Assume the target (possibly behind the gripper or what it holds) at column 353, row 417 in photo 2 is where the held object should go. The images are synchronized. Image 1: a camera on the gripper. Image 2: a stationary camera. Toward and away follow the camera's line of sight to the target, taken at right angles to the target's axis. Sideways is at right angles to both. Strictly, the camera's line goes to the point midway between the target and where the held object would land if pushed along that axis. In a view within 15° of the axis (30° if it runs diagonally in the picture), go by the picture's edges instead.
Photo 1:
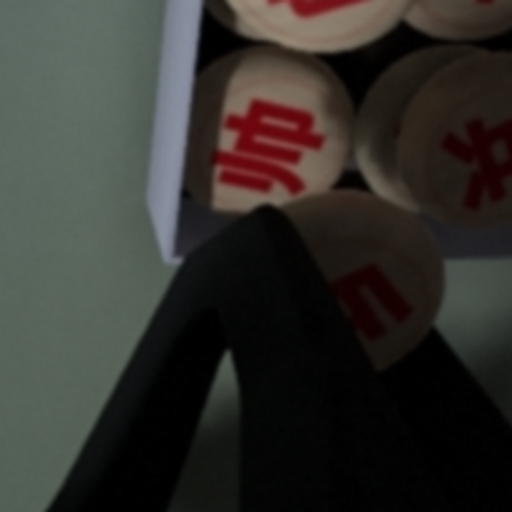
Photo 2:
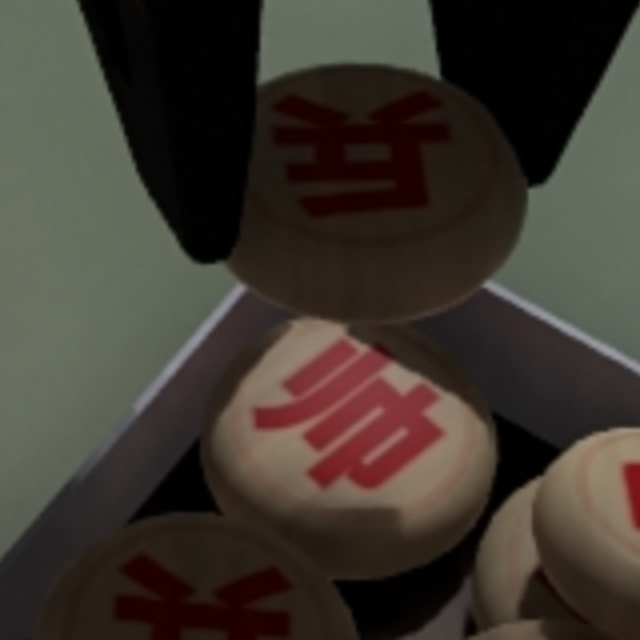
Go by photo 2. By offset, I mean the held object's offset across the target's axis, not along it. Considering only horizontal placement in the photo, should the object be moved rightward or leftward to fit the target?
It should be moved rightward.
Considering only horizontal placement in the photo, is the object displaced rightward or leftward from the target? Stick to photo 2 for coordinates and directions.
It's displaced leftward.
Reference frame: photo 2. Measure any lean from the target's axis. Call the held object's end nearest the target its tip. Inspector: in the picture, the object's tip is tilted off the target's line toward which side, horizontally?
Right
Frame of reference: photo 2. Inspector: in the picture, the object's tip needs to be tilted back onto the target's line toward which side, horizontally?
Left
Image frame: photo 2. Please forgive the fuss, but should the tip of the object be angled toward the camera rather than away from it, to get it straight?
No
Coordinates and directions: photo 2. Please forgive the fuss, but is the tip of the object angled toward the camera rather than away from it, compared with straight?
Yes
